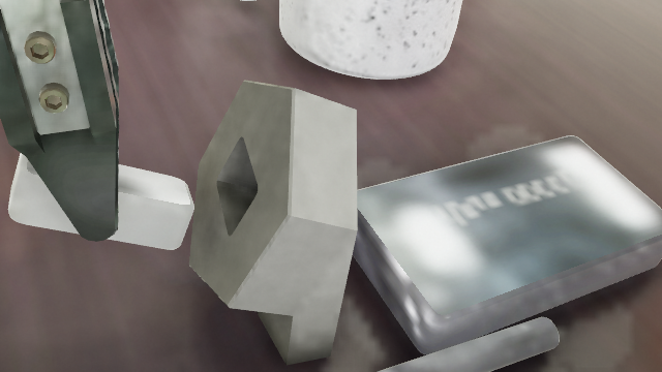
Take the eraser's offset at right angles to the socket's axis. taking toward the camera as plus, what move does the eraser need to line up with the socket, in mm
+9.5 mm

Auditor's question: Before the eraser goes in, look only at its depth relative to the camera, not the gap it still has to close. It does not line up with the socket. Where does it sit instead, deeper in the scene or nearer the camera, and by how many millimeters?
Deeper in the scene, 9.5 mm

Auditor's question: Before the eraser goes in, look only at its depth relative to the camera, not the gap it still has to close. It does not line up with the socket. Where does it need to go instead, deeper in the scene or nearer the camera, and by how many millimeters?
Nearer the camera, 9.5 mm

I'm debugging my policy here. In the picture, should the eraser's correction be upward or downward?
Upward

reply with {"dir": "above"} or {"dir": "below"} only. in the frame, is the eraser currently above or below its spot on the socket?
{"dir": "below"}

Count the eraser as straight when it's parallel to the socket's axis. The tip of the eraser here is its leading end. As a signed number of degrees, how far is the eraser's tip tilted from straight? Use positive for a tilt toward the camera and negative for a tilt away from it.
+4°

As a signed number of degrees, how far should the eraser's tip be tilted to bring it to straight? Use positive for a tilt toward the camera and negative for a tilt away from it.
-4°
